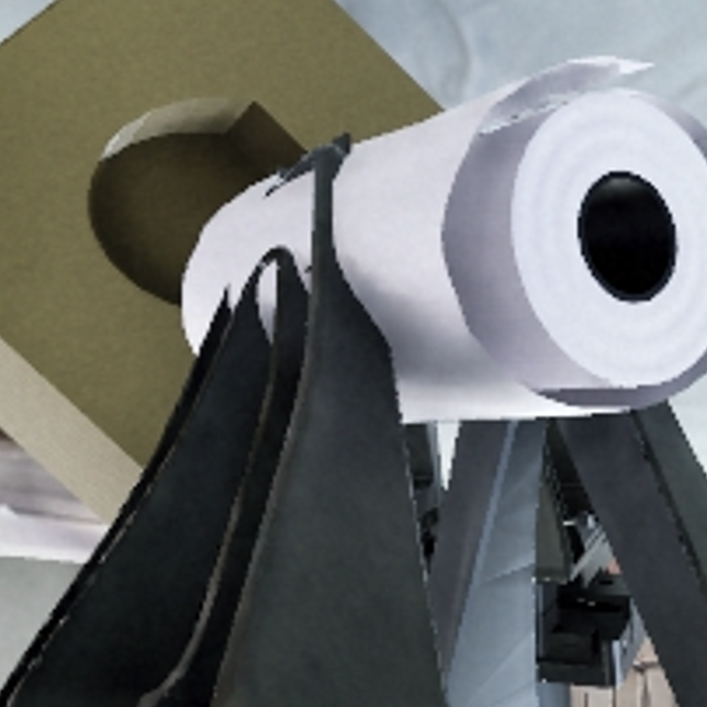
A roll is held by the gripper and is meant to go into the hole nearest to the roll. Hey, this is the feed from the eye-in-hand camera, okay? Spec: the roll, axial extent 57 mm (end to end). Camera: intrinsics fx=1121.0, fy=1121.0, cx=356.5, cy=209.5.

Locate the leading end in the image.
(316, 297)
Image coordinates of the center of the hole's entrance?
(217, 205)
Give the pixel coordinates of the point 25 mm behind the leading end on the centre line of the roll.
(420, 275)
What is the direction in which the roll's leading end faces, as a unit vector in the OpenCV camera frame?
[-0.50, 0.17, 0.85]
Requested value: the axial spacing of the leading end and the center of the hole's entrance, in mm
27
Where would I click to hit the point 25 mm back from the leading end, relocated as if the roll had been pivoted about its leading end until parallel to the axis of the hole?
(406, 240)
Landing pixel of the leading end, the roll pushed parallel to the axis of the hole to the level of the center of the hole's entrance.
(245, 342)
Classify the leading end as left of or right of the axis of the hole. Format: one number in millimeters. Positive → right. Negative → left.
5
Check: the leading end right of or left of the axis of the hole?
right
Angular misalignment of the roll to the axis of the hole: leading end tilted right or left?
left
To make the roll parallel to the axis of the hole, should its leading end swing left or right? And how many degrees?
4° right
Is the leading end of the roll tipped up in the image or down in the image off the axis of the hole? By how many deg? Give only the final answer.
9° up
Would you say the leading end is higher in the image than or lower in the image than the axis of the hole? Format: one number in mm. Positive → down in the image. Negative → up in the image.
22
